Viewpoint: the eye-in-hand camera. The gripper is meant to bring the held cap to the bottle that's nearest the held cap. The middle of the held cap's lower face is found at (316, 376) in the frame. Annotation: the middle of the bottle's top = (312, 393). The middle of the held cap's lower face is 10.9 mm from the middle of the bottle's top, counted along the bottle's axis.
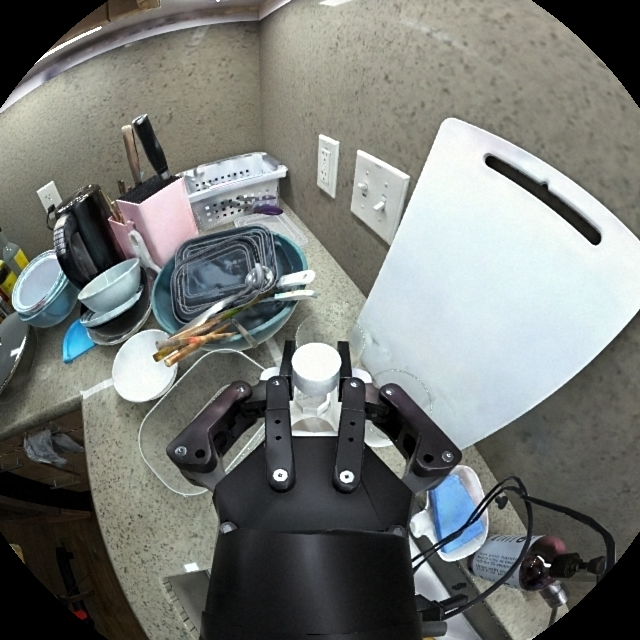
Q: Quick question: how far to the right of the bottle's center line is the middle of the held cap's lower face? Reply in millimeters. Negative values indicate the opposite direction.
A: 2
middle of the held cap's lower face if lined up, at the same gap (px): (312, 387)
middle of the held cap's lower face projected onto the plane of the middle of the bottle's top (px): (315, 383)
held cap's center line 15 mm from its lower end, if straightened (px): (316, 366)

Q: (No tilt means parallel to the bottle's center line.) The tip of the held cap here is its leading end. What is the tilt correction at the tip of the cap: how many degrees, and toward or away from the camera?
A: 11° away from the camera

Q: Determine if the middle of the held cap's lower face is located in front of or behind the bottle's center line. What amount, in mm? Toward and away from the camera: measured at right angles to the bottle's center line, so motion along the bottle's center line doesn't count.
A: behind, 8 mm

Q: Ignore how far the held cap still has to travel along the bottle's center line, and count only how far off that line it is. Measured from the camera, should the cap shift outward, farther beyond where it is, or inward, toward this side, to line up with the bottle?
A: Inward
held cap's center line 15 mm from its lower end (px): (316, 362)
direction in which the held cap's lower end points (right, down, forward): [-0.03, 0.74, 0.67]
